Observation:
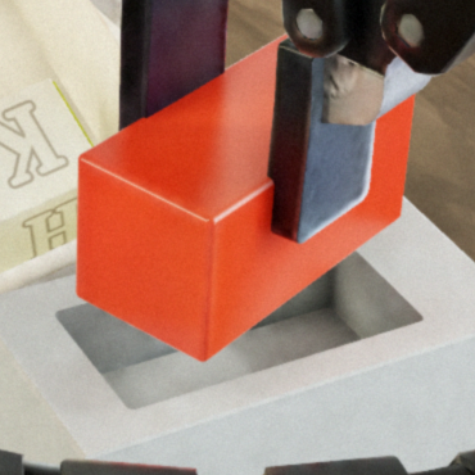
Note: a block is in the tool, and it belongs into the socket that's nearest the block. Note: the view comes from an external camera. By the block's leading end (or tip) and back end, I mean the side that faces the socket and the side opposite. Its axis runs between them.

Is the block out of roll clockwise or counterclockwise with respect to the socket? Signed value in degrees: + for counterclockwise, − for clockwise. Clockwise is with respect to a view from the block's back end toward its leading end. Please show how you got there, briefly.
Across its leading end, its midline runs from (182, 225) to (308, 290)
Matched to the socket, that would run from (205, 215) to (284, 301)
So it's rolled about 23° counterclockwise
So: 23

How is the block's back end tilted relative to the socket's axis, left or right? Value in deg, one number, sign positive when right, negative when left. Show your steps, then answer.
Leading end at (244, 257)
20 mm back along its center line: (251, 165)
If it were straight, that would be at (251, 164)
The difference has a component of 0.1 px right
At about 5.67 px/mm, that's 0.1 / 5.67 = 0.0 mm
Its back end leans asin(0.0 / 20) = 0° that way
So: 0

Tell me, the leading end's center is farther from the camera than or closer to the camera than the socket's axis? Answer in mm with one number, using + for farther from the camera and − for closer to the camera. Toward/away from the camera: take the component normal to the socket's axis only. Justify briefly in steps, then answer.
Leading end at (244, 257), socket at (241, 316)
Gap along the axis ≈ 10.8 mm
Pushed straight in, it lands at (240, 304)
Its miss has a component of 11.5 px farther from the camera
Scale that way ≈ 3.27 px/mm
Offset = 11.5 / 3.27 = 3.5 mm
So: 3.5

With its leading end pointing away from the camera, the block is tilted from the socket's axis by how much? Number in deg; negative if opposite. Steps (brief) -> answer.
Leading end at (244, 257)
20 mm back along its center line: (251, 165)
If it were straight, that would be at (251, 164)
The difference has a component of 0.6 px closer to the camera
At about 3.06 px/mm, that's 0.6 / 3.06 = 0.2 mm
Its back end leans asin(0.2 / 20) = 1° that way, so its leading end points farther from the camera
So: 1

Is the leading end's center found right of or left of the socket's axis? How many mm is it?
0.3 mm left
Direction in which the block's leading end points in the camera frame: [-0.09, 0.84, 0.54]
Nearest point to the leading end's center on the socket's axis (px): (245, 268)
